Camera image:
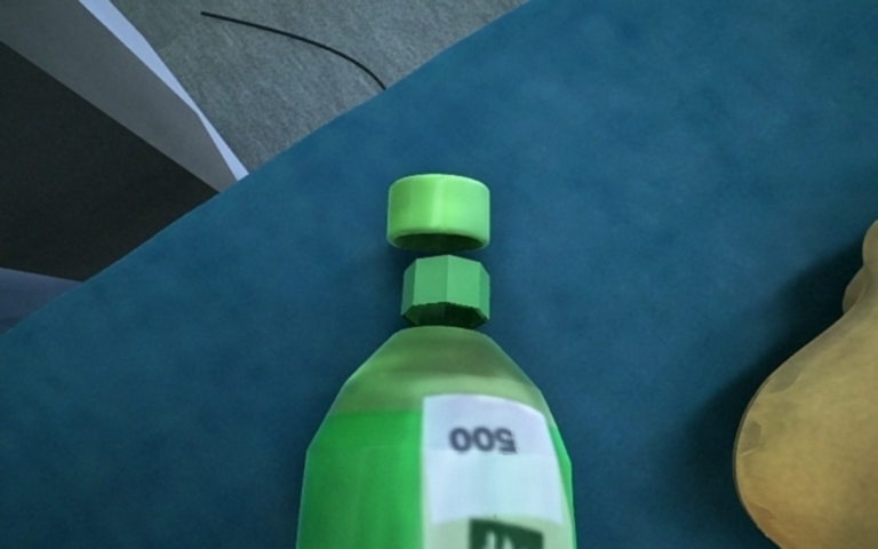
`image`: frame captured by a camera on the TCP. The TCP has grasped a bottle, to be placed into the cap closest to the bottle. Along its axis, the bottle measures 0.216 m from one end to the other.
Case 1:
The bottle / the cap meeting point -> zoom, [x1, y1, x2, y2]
[260, 149, 660, 549]
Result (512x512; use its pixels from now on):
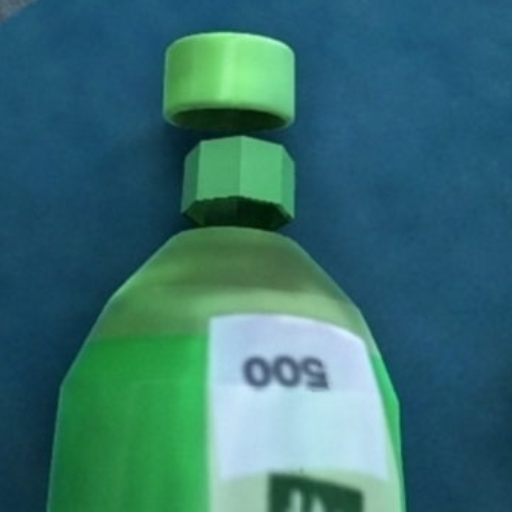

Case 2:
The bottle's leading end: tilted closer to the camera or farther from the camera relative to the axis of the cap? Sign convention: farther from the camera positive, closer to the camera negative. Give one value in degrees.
16

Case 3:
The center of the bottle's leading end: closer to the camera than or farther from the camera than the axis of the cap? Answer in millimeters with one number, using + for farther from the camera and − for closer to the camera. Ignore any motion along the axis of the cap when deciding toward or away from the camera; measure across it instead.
3.4

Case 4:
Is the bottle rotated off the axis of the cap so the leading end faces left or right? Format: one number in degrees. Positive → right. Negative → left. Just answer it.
1
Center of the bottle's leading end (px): [239, 160]
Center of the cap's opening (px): [228, 120]
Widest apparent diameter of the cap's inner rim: 116 px
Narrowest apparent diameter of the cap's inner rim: 24 px
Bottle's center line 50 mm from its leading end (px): [229, 381]
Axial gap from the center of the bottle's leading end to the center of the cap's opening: 8.8 mm
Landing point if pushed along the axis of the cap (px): [241, 123]
